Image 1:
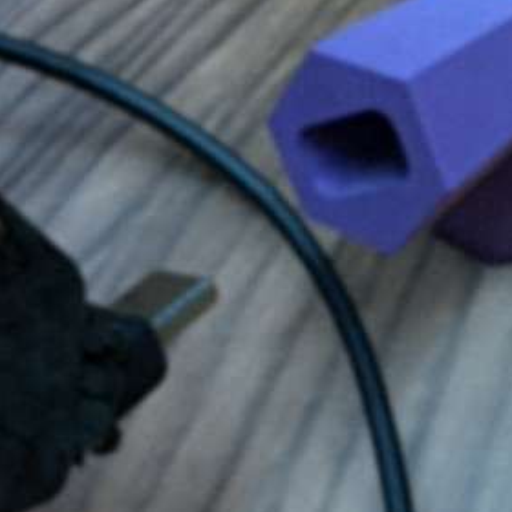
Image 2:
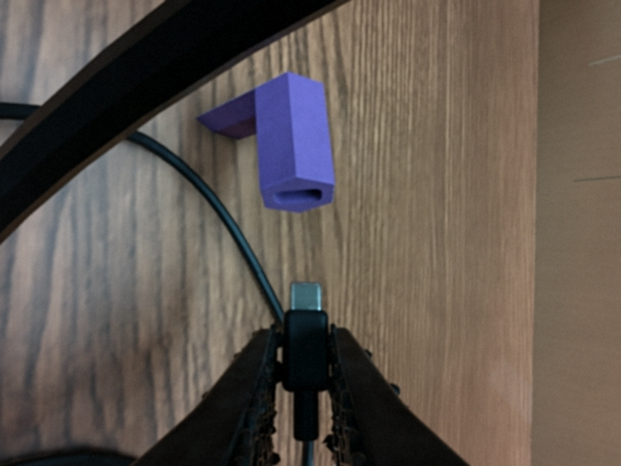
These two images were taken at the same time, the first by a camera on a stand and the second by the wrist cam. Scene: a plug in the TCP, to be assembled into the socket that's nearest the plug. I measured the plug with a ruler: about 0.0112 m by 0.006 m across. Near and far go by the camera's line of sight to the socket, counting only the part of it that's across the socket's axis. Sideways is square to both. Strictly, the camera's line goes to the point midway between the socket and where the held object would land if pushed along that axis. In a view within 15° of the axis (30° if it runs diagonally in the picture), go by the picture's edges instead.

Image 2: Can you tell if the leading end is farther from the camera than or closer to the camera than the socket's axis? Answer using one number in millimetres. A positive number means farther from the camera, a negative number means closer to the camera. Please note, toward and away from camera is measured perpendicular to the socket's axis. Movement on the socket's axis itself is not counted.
0.5
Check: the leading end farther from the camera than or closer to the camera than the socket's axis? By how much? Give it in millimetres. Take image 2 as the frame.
0.5 mm farther
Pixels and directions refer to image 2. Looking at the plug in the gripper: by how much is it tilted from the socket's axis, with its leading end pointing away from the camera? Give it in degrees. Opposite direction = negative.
-1
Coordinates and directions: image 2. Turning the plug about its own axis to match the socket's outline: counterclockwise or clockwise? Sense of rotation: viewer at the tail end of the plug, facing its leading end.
Counterclockwise
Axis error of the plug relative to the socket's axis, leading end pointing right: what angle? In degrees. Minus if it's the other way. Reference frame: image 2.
4
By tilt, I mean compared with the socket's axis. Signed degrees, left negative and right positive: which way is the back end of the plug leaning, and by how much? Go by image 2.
-4°
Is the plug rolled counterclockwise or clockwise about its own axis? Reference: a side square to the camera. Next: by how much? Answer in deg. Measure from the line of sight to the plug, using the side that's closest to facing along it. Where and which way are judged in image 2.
10° clockwise
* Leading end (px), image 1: [190, 281]
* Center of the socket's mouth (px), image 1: [351, 155]
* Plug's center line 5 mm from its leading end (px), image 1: [147, 315]
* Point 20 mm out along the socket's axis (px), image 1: [217, 252]
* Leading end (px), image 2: [305, 281]
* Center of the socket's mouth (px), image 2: [298, 196]
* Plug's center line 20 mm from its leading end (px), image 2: [305, 364]
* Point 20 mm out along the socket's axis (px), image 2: [304, 266]
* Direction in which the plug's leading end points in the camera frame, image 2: [-0.01, -0.94, 0.33]
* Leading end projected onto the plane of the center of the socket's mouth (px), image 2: [298, 197]
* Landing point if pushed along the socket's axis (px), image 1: [352, 159]
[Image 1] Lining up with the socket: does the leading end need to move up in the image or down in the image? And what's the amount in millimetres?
0.5 mm up
